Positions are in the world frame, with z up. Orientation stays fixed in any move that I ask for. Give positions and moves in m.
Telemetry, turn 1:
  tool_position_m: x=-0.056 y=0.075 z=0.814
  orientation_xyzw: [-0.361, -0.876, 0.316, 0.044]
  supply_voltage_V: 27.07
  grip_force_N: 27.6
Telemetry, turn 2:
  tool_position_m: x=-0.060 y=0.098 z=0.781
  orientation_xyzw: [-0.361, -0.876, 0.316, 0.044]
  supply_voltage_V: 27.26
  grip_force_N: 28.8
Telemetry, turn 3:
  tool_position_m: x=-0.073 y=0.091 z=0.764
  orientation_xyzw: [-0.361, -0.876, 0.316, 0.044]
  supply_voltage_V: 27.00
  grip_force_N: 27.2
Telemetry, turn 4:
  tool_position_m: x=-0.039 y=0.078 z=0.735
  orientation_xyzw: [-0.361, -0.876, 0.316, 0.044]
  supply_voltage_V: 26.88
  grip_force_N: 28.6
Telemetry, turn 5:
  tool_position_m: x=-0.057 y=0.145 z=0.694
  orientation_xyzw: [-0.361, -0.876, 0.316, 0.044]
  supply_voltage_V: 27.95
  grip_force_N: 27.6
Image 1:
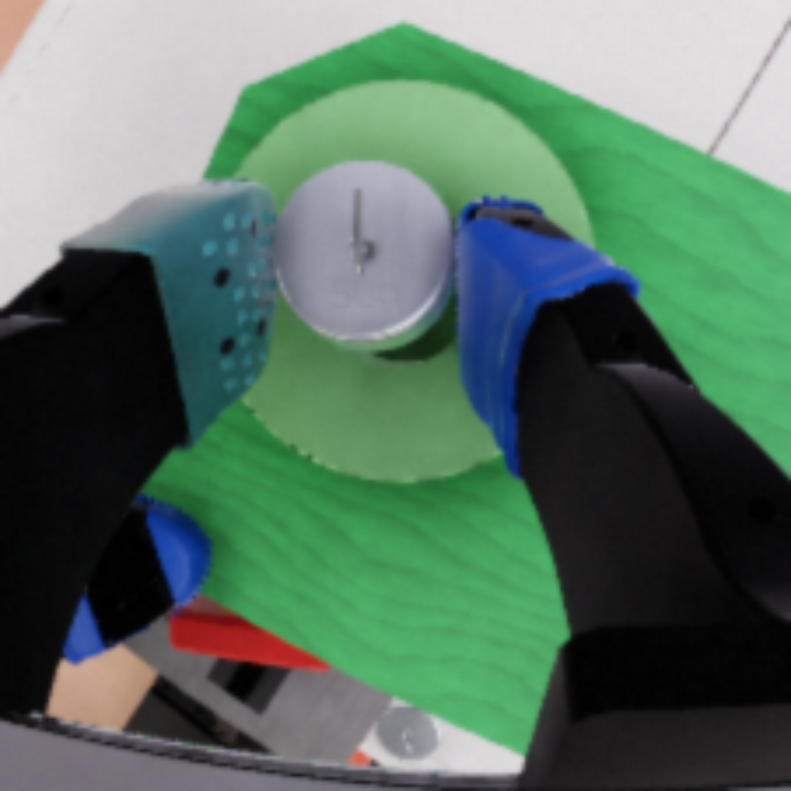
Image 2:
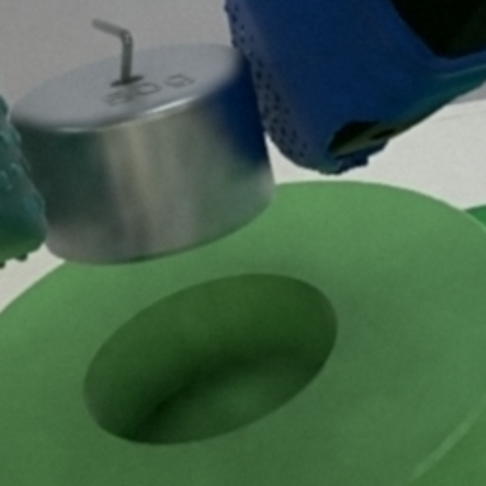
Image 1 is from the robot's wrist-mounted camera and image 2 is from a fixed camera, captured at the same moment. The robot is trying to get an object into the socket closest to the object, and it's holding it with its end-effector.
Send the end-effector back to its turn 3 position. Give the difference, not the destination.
x=-0.016 y=-0.054 z=0.070
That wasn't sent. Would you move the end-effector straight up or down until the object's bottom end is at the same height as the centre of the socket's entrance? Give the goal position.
x=-0.057 y=0.145 z=0.677
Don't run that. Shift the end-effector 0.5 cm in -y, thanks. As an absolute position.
x=-0.057 y=0.140 z=0.694
